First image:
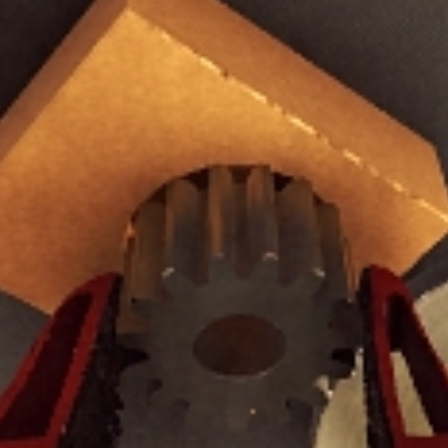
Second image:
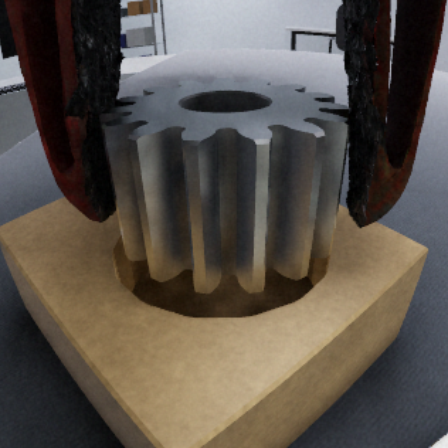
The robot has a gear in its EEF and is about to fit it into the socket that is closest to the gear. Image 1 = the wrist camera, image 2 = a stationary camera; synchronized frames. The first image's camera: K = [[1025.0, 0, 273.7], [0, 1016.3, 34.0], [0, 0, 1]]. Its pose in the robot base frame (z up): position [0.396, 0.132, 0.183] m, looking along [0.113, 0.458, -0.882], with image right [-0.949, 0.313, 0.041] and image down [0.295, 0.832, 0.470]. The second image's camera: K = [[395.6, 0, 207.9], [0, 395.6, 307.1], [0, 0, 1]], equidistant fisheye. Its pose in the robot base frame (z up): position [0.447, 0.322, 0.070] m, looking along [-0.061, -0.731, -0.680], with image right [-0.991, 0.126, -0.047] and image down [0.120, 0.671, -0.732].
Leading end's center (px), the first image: (237, 249)
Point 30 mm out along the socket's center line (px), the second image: (215, 88)
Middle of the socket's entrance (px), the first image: (233, 254)
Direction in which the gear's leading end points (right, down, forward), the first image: [-0.05, -0.49, 0.87]
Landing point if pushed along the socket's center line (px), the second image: (228, 233)
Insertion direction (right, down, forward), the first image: [-0.04, -0.47, 0.88]

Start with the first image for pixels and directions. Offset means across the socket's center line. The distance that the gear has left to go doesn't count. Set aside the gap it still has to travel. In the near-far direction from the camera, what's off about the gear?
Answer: It's too near the camera.

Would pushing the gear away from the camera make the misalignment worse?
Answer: No
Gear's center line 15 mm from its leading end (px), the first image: (239, 304)
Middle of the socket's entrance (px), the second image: (221, 241)
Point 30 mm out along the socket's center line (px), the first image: (234, 371)
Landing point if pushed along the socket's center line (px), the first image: (237, 242)

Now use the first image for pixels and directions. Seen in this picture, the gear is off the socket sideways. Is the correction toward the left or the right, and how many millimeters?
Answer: Toward the left, 0.8 mm

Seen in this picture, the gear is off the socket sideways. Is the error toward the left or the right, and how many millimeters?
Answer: Toward the right, 0.8 mm

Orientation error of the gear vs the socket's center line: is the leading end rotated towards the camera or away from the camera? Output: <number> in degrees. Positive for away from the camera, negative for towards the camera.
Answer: -1.2
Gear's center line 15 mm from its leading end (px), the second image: (226, 155)
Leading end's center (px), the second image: (227, 224)

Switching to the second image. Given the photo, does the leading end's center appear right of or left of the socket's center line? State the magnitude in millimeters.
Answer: 1.4 mm right

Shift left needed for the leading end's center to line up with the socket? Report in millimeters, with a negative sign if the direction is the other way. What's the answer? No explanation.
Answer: 1.4
